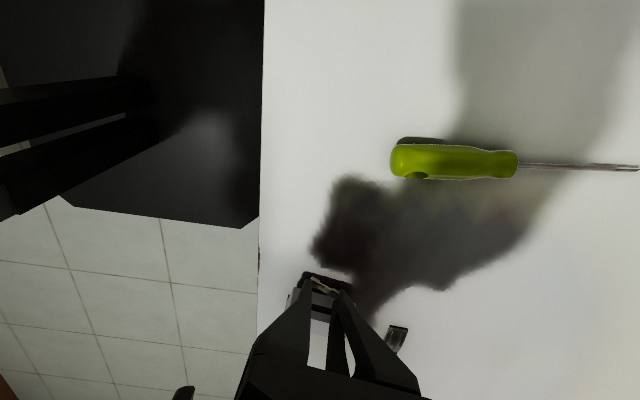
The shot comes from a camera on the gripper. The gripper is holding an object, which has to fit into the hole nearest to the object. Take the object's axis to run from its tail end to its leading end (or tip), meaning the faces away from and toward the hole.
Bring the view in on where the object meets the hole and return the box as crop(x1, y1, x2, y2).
crop(240, 240, 340, 340)
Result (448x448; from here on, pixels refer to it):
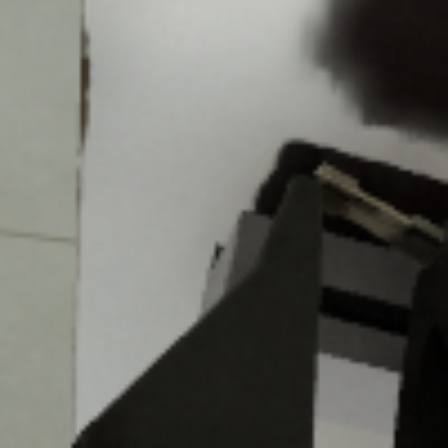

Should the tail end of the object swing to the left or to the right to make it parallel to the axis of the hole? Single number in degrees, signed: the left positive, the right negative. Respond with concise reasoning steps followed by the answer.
Leading end at (364, 228)
10 mm back along its center line: (383, 205)
If it were straight, that would be at (383, 199)
The difference has a component of 0.0 px to the right
At about 6.92 px/mm, that's 0.0 / 6.92 = 0.0 mm
Its tail end leans asin(0.0 / 10) = 0° that way
Answer: 0

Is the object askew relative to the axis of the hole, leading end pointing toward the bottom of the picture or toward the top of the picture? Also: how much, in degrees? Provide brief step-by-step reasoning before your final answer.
Leading end at (364, 228)
10 mm back along its center line: (383, 205)
If it were straight, that would be at (383, 199)
The difference has a component of 6.6 px toward the bottom of the picture
At about 6.8 px/mm, that's 6.6 / 6.8 = 1.0 mm
Its tail end leans asin(1.0 / 10) = 6° that way, so its leading end points toward the top of the picture
Answer: Up, 6 deg

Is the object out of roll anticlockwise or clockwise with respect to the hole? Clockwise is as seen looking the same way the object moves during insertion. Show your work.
Across its leading end, its midline runs from (303, 193) to (426, 263)
Matched to the hole, that would run from (297, 209) to (430, 246)
So it's rolled about 14° clockwise
Answer: Clockwise

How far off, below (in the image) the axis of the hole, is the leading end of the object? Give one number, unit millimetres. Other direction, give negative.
-3.8

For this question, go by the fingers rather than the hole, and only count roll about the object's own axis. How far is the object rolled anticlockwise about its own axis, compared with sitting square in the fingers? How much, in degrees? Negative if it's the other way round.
-13
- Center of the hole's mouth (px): (354, 308)
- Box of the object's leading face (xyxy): [299, 185, 429, 271]
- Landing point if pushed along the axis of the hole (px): (328, 281)
